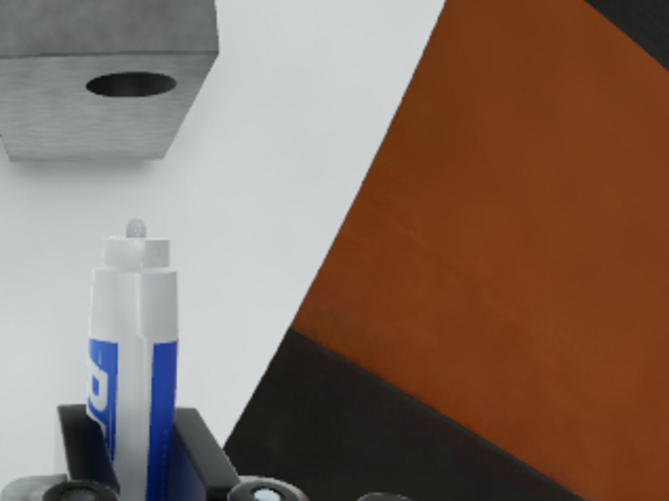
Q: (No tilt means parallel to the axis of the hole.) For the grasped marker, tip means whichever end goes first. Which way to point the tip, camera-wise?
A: Away from the camera.
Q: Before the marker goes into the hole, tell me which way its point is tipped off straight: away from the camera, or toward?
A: Toward
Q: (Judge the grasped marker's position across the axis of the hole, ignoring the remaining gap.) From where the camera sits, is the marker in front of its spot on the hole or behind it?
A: in front
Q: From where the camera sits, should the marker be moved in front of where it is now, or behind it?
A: behind
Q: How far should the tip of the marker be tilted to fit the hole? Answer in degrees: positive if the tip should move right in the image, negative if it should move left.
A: -2.9°
